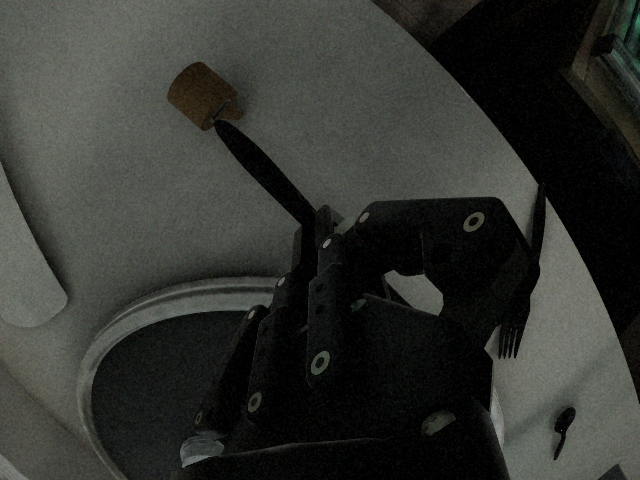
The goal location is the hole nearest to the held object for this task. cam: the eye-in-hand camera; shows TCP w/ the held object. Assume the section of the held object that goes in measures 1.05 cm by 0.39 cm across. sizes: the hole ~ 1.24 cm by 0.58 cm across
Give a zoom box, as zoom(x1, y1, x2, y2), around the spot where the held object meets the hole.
zoom(170, 60, 280, 170)
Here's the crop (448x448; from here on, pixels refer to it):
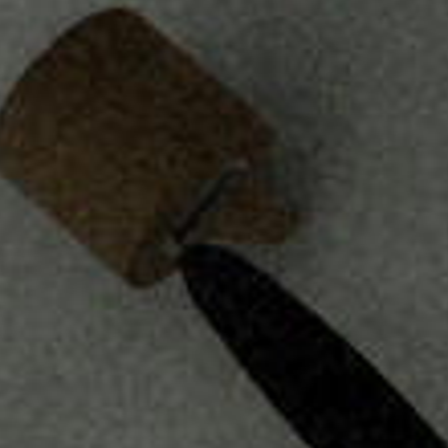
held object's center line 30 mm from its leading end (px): [351, 416]
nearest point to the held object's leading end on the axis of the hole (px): [222, 223]
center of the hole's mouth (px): [203, 206]
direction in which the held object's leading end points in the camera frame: [-0.69, -0.70, -0.19]

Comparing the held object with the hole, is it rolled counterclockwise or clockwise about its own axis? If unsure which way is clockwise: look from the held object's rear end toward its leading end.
counterclockwise
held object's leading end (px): [185, 250]
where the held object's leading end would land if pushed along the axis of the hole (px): [165, 233]

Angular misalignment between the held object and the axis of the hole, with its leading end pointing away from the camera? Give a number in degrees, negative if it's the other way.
-0.6

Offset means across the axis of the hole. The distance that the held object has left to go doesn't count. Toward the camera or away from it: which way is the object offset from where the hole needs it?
Toward

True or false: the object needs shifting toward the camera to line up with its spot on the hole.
False
